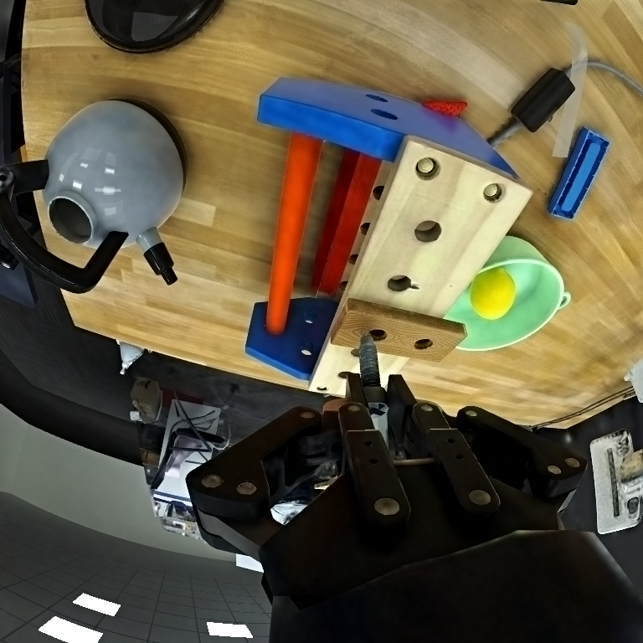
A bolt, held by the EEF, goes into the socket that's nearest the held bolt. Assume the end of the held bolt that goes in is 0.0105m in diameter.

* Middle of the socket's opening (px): (376, 335)
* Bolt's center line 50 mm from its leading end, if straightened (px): (369, 413)
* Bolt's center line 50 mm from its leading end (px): (372, 407)
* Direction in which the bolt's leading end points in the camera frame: [0.03, -0.69, 0.73]

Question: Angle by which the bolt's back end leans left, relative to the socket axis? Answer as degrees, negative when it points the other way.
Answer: -2

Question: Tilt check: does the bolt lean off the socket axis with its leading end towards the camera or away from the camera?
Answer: Away

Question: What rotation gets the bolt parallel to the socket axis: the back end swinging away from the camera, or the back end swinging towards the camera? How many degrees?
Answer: Away, 10 deg
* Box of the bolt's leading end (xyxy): [360, 334, 373, 343]
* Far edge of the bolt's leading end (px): (367, 343)
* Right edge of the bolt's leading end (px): (373, 338)

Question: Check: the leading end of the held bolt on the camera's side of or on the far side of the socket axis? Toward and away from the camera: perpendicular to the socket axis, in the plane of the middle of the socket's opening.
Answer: Camera's side

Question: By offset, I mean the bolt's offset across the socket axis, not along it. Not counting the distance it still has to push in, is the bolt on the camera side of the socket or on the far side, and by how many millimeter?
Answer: On the camera side, 5.8 mm.
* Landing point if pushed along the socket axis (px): (366, 331)
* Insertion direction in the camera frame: [0.04, -0.80, 0.60]
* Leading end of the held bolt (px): (366, 339)
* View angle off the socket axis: 56 deg
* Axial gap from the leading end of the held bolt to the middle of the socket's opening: 6.3 mm
